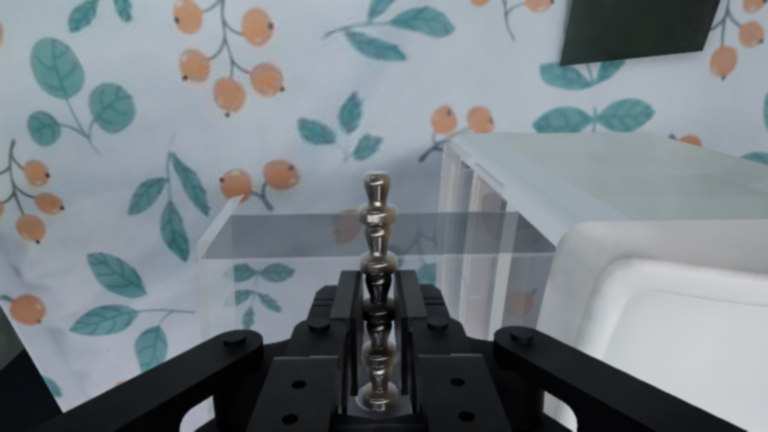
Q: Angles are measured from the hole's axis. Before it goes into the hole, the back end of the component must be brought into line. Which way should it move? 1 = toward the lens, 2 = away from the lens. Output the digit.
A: 1

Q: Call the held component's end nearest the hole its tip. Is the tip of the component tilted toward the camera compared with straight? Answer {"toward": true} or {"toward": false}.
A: {"toward": true}

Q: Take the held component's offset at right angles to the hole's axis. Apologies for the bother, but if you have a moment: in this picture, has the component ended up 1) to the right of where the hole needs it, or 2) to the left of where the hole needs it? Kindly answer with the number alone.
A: 1

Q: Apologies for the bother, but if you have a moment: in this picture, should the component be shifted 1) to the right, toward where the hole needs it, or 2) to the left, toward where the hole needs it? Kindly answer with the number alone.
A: 2

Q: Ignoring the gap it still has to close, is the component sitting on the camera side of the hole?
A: Yes

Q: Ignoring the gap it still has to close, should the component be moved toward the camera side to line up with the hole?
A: No
